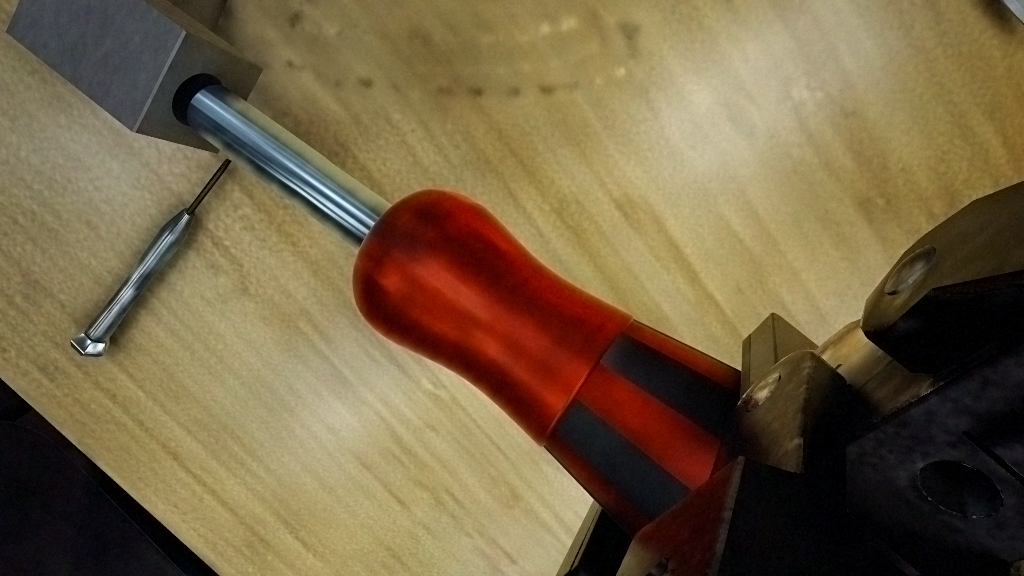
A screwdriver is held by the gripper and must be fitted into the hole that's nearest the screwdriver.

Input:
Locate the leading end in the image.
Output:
(209, 108)

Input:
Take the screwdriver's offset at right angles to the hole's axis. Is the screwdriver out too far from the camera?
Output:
Yes

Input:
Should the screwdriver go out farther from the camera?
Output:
No

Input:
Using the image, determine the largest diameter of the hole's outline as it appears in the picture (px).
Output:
58

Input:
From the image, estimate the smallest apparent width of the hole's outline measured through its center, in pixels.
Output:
46

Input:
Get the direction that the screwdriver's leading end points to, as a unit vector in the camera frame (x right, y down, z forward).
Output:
[-0.80, -0.56, 0.23]

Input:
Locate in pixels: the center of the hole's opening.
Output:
(199, 100)

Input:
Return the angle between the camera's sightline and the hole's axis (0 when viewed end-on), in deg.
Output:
47

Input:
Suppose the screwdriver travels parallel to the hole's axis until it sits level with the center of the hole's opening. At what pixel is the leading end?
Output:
(205, 105)

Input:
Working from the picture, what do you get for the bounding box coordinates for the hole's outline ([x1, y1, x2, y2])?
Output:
[172, 73, 224, 126]

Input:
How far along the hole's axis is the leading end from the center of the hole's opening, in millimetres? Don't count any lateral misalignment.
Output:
1.2 mm

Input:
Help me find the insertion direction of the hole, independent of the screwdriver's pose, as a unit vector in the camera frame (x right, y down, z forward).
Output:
[-0.79, -0.57, 0.21]

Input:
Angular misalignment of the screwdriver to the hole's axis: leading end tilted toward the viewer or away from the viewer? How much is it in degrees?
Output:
1° away

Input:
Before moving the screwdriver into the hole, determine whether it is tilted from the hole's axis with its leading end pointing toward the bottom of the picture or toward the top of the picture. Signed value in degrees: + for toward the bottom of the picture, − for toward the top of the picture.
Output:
1

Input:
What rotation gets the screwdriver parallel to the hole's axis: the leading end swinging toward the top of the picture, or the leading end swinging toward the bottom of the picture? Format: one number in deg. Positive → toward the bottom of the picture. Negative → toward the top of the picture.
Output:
-1

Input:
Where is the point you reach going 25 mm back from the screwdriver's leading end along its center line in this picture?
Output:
(299, 172)

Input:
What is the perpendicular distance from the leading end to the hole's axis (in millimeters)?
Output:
2.2
